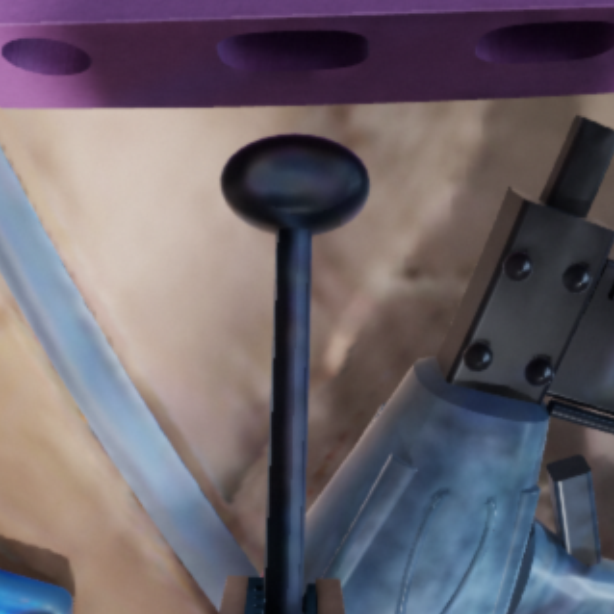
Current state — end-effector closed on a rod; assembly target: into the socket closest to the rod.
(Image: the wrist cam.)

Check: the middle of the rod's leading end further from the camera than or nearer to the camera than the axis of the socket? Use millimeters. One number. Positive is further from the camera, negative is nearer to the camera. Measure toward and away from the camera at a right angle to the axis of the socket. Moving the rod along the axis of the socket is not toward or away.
12.8

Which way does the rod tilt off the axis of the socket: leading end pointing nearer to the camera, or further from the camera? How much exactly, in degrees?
further, 3.8 degrees

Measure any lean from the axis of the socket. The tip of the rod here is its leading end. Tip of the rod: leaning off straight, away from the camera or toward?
Away

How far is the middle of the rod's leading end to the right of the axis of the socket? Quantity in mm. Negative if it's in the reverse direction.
0.4
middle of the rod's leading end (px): [295, 140]
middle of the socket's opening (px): [293, 51]
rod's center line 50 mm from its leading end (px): [290, 324]
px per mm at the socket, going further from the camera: 1.6
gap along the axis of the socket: 20.4 mm
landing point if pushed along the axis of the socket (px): [295, 70]
